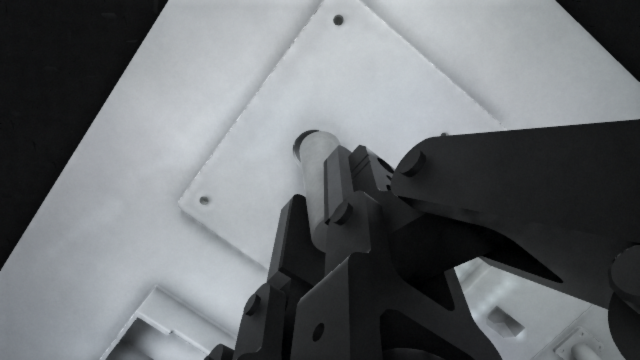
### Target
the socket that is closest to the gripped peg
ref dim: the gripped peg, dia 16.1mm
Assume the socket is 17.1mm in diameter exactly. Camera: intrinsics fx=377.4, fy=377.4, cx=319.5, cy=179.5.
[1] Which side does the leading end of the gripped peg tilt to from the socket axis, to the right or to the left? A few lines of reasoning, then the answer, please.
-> Leading end at [320, 149]
10 mm back along its center line: [323, 162]
If it were straight, that would be at [319, 154]
The difference has a component of 3.4 px to the right
At about 2.76 px/mm, that's 3.4 / 2.76 = 1.2 mm
Its tail end leans asin(1.2 / 10) = 7° that way, so its leading end points to the left
So: Left
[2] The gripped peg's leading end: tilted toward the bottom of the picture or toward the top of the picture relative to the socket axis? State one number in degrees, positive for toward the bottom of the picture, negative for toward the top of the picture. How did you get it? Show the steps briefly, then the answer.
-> Leading end at [320, 149]
10 mm back along its center line: [323, 162]
If it were straight, that would be at [319, 154]
The difference has a component of 8.3 px toward the bottom of the picture
At about 2.7 px/mm, that's 8.3 / 2.7 = 3.1 mm
Its tail end leans asin(3.1 / 10) = 18° that way, so its leading end points toward the top of the picture
So: -18
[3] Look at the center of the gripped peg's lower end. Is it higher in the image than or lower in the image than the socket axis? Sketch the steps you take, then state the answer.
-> Leading end at [320, 149], socket at [314, 151]
Gap along the axis ≈ 7.8 mm
Pushed straight in, it lands at [320, 145]
Its miss has a component of 5.3 px toward the top of the picture
Scale that way ≈ 2.42 px/mm
Offset = 5.3 / 2.42 = 2.2 mm
So: Higher
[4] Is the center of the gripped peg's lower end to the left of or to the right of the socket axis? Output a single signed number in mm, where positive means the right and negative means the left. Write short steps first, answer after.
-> Leading end at [320, 149], socket at [314, 151]
Gap along the axis ≈ 7.8 mm
Pushed straight in, it lands at [320, 145]
Its miss has a component of 6.5 px to the right
Scale that way ≈ 2.45 px/mm
Offset = 6.5 / 2.45 = 2.7 mm
So: 2.7
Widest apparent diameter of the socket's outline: 42 px
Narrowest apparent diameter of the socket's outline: 41 px
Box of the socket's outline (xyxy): [292, 130, 335, 171]
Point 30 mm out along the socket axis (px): [311, 168]
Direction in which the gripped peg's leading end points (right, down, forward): [-0.11, -0.55, 0.83]
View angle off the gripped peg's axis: 29°
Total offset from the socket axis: 3.4 mm
